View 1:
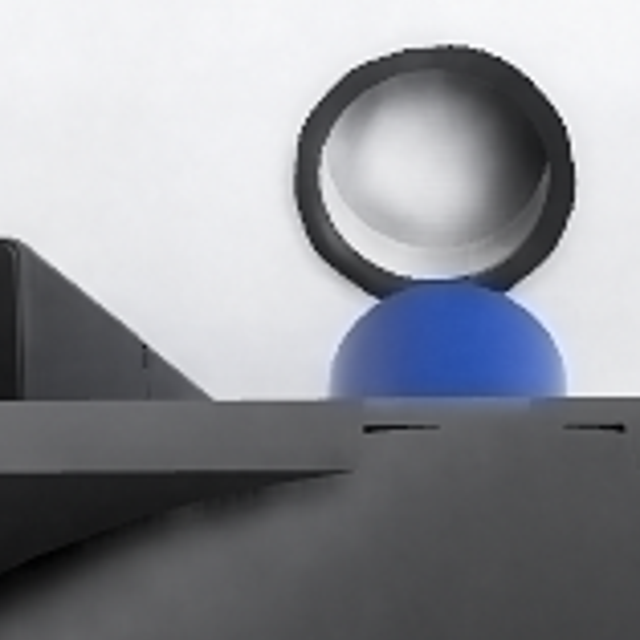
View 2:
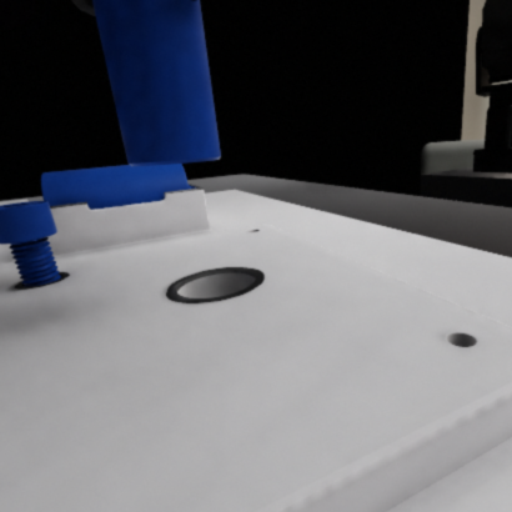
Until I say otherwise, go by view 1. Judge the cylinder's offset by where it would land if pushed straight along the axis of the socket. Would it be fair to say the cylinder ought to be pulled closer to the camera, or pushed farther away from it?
pulled
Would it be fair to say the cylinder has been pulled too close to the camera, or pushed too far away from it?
pushed
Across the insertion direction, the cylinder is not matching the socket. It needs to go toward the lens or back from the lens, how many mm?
Toward the lens, 5.3 mm.
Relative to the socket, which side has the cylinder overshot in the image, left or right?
Right
